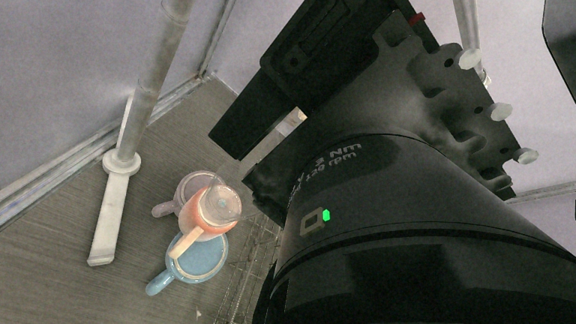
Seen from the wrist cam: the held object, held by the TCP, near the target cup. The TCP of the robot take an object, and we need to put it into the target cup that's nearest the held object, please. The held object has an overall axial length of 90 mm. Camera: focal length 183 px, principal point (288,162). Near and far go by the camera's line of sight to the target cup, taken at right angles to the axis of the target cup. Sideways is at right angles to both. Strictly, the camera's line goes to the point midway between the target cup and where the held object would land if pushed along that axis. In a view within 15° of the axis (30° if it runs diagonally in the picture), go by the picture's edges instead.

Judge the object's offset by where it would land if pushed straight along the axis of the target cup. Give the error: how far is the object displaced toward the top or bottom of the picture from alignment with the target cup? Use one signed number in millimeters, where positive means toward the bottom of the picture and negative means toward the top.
+7 mm

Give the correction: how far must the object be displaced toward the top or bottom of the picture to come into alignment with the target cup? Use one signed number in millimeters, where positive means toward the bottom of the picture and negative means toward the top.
-7 mm
